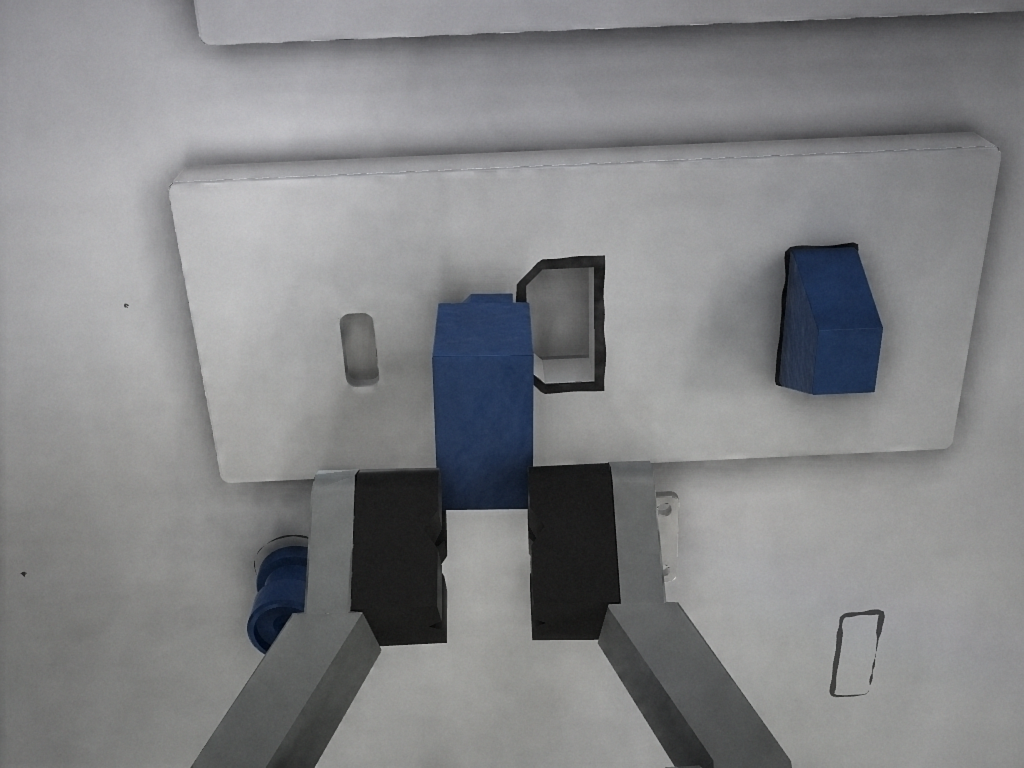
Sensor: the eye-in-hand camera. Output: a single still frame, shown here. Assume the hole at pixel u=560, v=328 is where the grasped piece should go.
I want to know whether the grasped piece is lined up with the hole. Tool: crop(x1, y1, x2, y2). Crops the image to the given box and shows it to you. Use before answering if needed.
crop(290, 170, 610, 490)
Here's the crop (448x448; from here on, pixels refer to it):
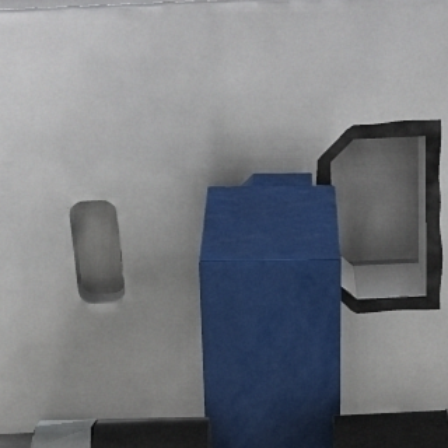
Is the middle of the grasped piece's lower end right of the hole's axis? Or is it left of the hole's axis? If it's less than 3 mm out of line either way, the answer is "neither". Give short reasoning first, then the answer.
Leading end at [273, 250], hole at [379, 221]
Gap along the axis ≈ 7.5 mm
Pushed straight in, it lands at [272, 219]
Its miss has a component of 105.7 px left
Scale that way ≈ 9.74 px/mm
Offset = 105.7 / 9.74 = 10.9 mm
Answer: left
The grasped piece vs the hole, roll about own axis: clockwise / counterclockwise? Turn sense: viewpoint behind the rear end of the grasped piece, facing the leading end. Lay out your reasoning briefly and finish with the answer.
Across its leading end, its midline runs from [234, 250] to [312, 249]
Matched to the hole, that would run from [234, 251] to [312, 248]
So it's rolled about 2° clockwise
Answer: clockwise
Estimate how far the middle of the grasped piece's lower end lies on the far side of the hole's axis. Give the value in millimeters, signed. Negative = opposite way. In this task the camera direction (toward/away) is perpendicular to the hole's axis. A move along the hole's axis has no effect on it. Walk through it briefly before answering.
Leading end at [273, 250], hole at [379, 221]
Gap along the axis ≈ 7.5 mm
Pushed straight in, it lands at [272, 219]
Its miss has a component of 13.2 px toward the camera
Scale that way ≈ 8.88 px/mm
Offset = 13.2 / 8.88 = 1.5 mm
Answer: -1.5
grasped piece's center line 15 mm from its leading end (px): [272, 319]
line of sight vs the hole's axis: 25 degrees
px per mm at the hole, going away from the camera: 8.9
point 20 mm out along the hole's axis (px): [395, 311]
